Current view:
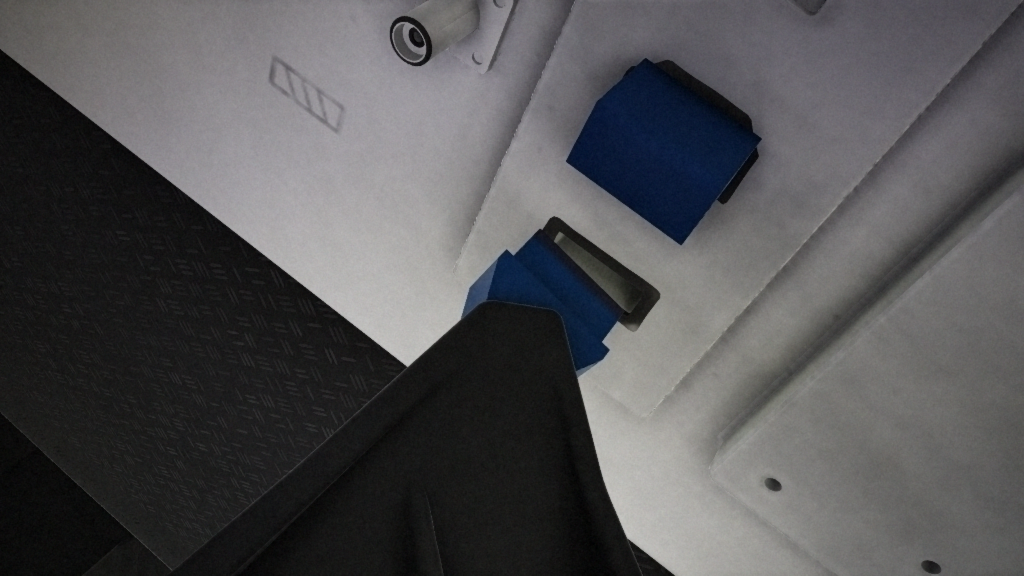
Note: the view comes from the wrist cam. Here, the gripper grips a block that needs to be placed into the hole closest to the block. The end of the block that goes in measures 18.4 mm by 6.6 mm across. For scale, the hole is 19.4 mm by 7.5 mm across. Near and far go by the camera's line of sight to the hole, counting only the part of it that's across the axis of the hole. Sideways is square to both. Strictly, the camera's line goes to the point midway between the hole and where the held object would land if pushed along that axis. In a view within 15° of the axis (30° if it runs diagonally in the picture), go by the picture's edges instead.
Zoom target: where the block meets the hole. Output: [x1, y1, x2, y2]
[470, 10, 810, 350]
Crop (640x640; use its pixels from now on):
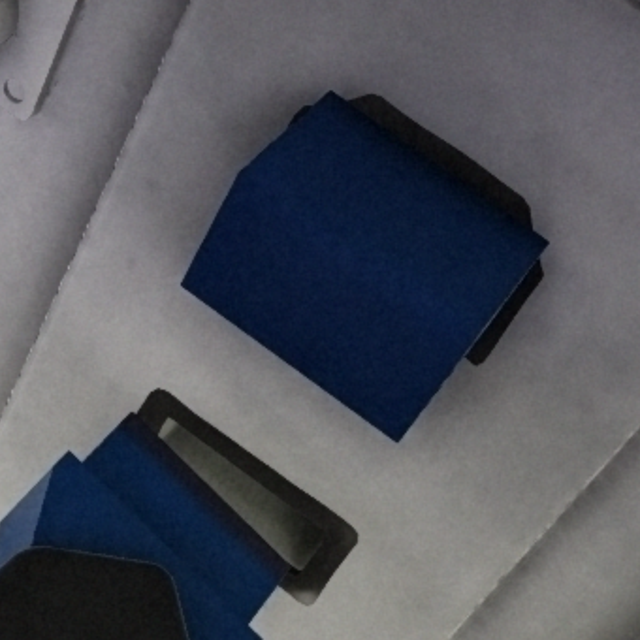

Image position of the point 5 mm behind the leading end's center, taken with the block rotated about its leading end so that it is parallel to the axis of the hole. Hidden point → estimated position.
(162, 540)

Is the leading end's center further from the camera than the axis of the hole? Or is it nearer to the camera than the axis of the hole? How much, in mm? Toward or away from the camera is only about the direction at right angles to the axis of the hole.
15.5 mm nearer

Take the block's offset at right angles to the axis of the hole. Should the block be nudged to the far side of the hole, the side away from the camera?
Yes

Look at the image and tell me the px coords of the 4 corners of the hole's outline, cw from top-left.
(166, 414), (329, 534), (296, 578), (139, 461)

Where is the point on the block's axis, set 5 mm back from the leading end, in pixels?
(163, 540)

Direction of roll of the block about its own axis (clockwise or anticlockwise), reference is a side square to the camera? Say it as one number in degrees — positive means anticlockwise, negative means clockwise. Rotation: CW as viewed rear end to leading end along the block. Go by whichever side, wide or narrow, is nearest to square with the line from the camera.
-5

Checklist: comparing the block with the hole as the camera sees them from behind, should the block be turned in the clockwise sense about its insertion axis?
No

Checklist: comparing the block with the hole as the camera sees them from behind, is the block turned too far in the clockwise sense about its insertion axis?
Yes

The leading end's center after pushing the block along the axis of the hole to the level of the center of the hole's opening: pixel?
(293, 390)

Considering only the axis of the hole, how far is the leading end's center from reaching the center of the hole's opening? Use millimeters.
19.6 mm

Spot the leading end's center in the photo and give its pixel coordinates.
(191, 507)

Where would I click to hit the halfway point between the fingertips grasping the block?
(57, 600)

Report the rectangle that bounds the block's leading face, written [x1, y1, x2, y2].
[93, 410, 292, 601]

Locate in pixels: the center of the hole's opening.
(232, 497)

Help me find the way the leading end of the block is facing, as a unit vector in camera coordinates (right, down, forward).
[0.51, -0.55, 0.67]

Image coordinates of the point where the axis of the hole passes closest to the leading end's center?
(132, 614)
